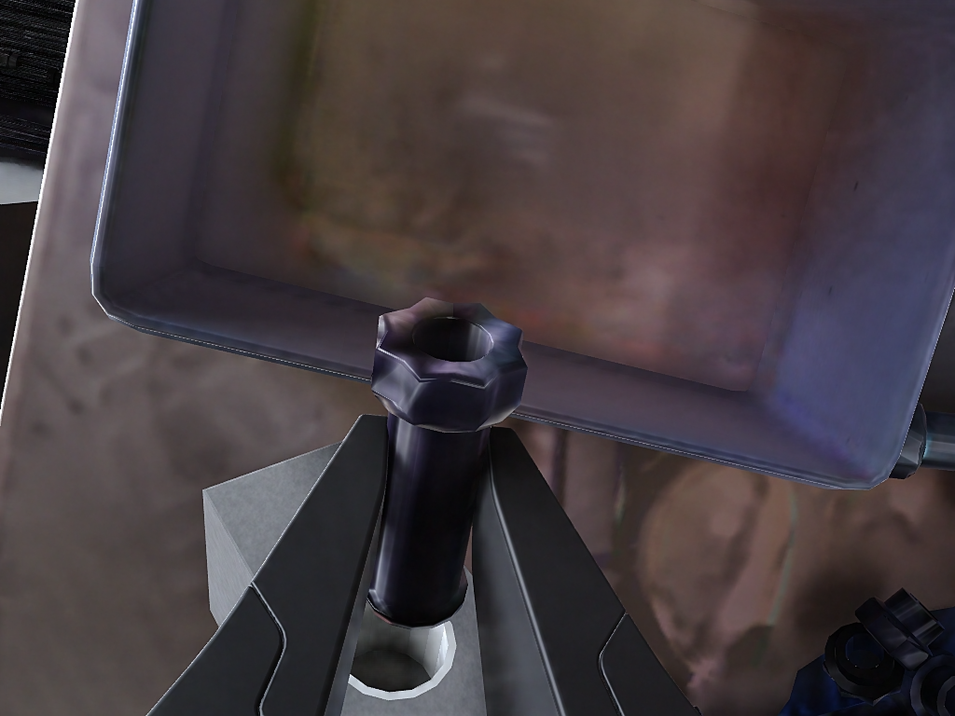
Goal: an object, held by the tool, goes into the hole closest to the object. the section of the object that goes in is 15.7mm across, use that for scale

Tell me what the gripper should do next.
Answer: Swing the object's tail end 6 deg closer to the camera, pivoting on its leading end. Shift the object 0.19 cm left and 0.24 cm farther from the camera. Then push it straight in.

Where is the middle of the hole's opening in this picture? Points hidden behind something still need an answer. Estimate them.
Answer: (392, 640)

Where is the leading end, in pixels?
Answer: (413, 588)

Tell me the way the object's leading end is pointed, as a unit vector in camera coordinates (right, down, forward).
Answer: [-0.14, 0.81, 0.57]

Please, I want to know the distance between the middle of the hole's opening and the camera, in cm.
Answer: 16.5 cm

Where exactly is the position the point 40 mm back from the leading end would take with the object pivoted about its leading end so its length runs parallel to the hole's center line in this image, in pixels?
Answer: (446, 397)

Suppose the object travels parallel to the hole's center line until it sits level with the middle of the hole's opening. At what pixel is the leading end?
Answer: (402, 655)

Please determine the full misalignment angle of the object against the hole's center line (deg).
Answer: 6 deg
